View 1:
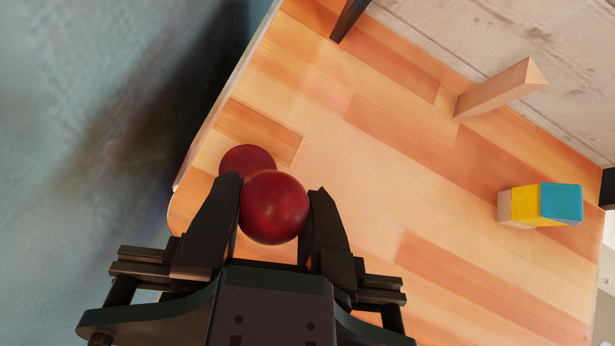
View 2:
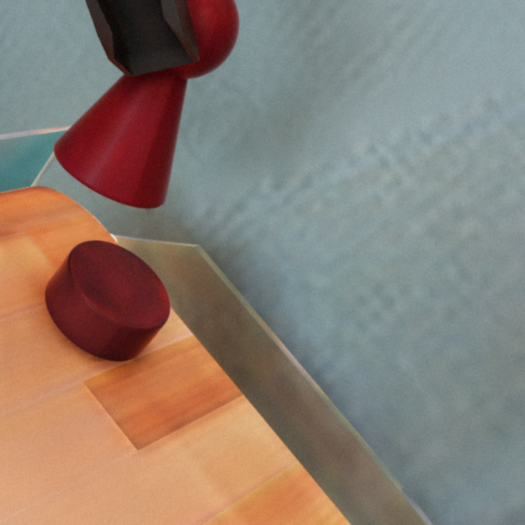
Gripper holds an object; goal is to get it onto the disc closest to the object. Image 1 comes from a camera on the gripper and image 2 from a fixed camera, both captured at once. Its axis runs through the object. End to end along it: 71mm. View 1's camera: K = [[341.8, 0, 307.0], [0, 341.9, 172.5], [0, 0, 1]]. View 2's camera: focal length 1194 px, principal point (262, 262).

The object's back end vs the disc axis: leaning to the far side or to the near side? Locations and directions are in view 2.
Far side
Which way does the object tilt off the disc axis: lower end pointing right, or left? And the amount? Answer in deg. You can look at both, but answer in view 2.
Right, 9°
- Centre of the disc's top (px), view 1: (249, 172)
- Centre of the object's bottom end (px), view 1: (268, 203)
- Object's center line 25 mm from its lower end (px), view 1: (270, 204)
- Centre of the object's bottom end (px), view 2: (109, 175)
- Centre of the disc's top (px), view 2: (121, 283)
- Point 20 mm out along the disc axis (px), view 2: (152, 244)
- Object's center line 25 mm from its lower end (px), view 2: (144, 108)
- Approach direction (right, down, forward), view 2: [-0.58, 0.65, 0.50]
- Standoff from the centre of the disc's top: 34.6 mm
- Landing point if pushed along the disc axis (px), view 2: (55, 247)
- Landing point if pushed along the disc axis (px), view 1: (256, 209)
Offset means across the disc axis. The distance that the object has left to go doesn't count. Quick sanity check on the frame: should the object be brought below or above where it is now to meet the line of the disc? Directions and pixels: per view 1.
Above
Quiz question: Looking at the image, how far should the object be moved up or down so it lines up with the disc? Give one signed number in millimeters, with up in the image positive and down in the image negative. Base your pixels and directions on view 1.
+24.7 mm
